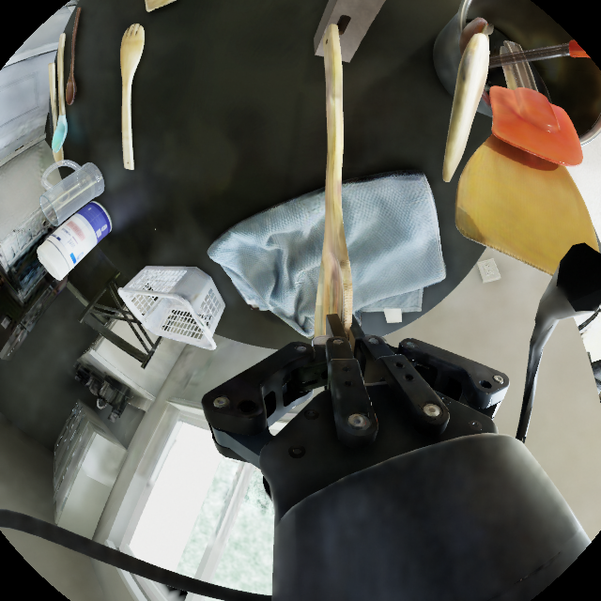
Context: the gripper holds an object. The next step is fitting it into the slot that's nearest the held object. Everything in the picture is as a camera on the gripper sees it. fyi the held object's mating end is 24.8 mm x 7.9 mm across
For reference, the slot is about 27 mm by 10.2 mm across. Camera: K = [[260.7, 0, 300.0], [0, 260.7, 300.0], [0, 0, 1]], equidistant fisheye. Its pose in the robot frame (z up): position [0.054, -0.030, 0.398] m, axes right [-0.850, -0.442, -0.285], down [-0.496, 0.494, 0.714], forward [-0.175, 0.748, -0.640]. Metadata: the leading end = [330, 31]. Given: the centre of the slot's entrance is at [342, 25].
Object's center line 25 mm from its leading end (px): [331, 47]
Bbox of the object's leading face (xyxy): [323, 23, 337, 39]
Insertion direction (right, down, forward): [0.00, -1.00, 0.00]
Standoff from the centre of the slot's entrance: 22.9 mm
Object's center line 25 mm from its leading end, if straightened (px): [331, 44]
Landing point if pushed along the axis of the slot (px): [328, 21]
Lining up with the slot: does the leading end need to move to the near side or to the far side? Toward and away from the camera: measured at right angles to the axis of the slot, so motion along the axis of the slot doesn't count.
Far side
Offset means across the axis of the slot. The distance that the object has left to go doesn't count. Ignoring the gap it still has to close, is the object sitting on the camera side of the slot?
Yes
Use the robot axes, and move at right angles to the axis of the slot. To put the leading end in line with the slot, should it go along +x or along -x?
-x
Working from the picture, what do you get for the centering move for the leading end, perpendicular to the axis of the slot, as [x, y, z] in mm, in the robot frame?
[-11.8, -2.6, -6.3]
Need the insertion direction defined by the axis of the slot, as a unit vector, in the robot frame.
[0.49, -0.49, -0.72]
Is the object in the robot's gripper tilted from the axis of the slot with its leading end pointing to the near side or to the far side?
Near side
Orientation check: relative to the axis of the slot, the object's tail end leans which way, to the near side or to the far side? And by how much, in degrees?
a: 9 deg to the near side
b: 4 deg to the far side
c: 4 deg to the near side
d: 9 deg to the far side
d
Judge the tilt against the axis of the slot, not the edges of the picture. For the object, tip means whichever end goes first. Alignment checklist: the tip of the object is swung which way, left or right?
right
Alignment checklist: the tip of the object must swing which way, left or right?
left
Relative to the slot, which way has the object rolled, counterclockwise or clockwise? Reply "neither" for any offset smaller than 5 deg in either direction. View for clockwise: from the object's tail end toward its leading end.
neither
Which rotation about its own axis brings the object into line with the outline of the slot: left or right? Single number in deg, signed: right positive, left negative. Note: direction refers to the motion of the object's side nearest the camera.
0
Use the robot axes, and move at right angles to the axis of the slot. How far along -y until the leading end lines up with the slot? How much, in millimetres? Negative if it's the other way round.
2.6
